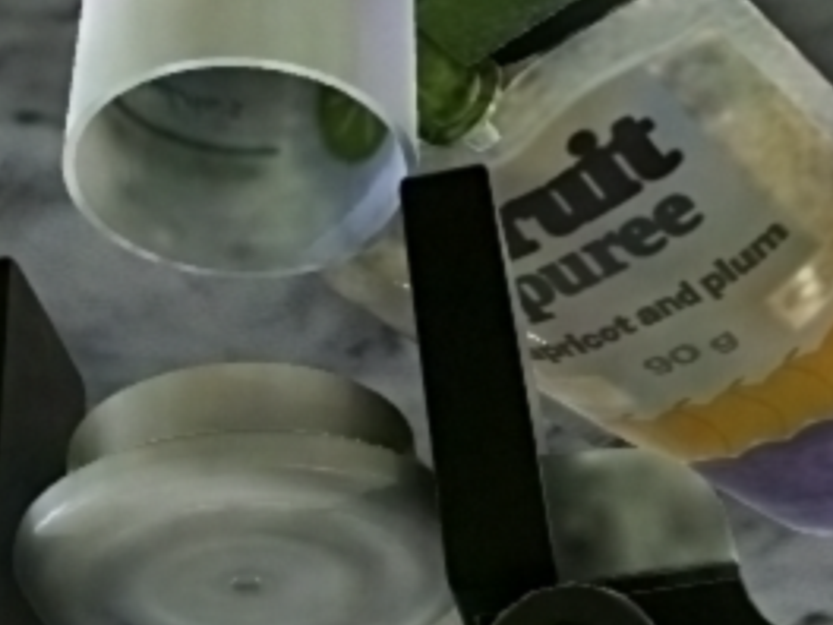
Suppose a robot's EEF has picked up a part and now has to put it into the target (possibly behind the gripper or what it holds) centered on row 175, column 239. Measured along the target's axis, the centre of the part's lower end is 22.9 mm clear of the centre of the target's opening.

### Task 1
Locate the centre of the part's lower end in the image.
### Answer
(241, 458)
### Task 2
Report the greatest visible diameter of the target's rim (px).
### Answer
333 px
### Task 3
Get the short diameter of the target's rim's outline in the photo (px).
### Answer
205 px
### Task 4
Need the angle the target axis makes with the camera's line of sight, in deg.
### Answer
52°
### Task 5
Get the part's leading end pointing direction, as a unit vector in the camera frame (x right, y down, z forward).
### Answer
[-0.02, -0.77, 0.63]
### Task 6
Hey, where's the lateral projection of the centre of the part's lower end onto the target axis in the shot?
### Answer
(228, 412)
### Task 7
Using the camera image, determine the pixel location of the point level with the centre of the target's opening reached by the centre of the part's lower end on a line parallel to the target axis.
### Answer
(251, 225)
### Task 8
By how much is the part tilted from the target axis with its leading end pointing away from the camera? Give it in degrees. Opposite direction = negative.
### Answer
1
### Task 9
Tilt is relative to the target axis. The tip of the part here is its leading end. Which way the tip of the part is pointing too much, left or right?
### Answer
It points too much to the left.
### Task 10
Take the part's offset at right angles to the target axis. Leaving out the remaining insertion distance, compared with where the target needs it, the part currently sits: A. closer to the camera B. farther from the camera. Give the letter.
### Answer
B
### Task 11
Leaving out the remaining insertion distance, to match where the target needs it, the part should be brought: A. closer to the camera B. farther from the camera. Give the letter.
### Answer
A
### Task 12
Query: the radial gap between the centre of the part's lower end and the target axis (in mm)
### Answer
7 mm
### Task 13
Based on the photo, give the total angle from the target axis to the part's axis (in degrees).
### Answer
4°
